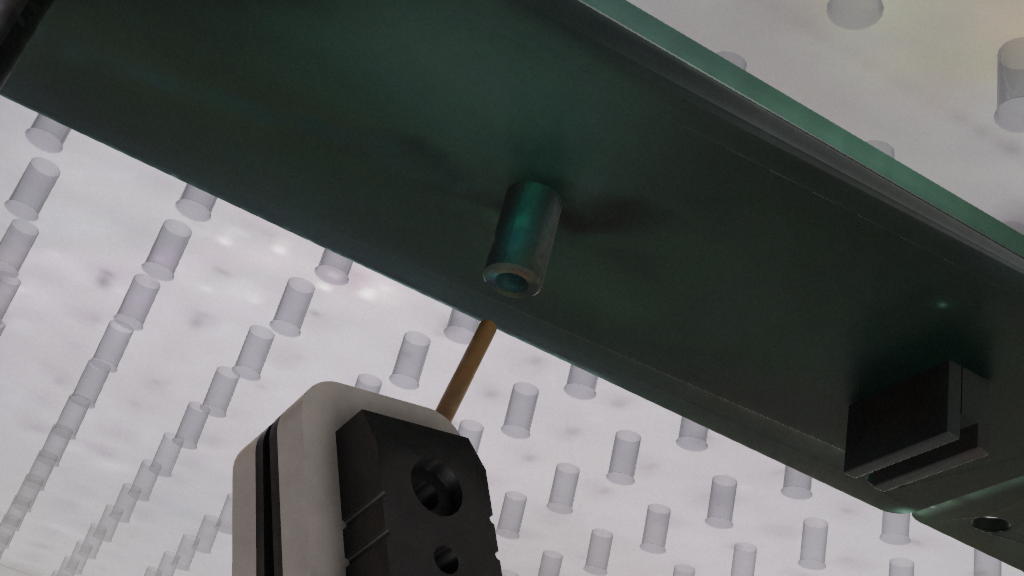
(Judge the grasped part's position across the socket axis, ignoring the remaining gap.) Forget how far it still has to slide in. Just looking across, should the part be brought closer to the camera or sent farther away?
closer
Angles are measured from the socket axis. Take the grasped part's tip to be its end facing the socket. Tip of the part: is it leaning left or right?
Right.
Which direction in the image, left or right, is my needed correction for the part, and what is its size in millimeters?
Right, 1.5 mm
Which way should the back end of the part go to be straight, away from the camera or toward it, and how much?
Away from the camera, 21 degrees.
